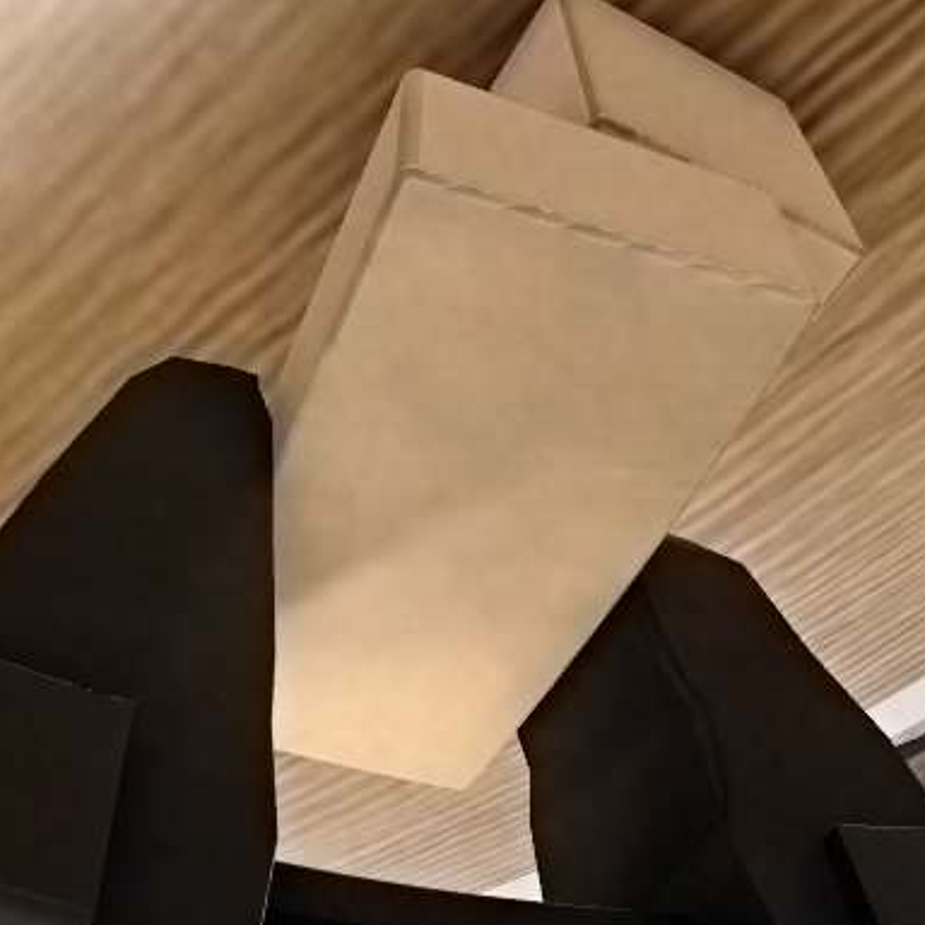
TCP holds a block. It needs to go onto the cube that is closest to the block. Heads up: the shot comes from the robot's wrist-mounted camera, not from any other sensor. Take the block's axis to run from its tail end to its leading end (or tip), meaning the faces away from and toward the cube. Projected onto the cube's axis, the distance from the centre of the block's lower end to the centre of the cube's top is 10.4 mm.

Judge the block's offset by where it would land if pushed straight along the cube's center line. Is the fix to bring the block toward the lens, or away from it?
Toward the lens, 1.9 mm.

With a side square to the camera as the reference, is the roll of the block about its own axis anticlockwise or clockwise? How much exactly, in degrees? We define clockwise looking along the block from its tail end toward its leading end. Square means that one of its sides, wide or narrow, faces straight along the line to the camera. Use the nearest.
21.7 degrees clockwise

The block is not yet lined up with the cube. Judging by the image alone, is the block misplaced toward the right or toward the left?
Toward the left

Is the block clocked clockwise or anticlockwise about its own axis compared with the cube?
Anticlockwise

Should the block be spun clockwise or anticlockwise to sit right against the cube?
clockwise

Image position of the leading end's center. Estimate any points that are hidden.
[441, 438]

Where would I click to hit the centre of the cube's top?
[645, 319]

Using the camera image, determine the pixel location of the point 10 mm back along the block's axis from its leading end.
[442, 527]

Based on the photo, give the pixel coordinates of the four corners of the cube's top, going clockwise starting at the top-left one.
[598, 109], [877, 251], [680, 481], [414, 377]

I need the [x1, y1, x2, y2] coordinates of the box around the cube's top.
[414, 109, 877, 481]

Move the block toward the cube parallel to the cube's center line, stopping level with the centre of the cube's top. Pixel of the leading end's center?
[442, 359]

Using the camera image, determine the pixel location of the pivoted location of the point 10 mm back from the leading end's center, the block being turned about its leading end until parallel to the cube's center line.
[441, 528]
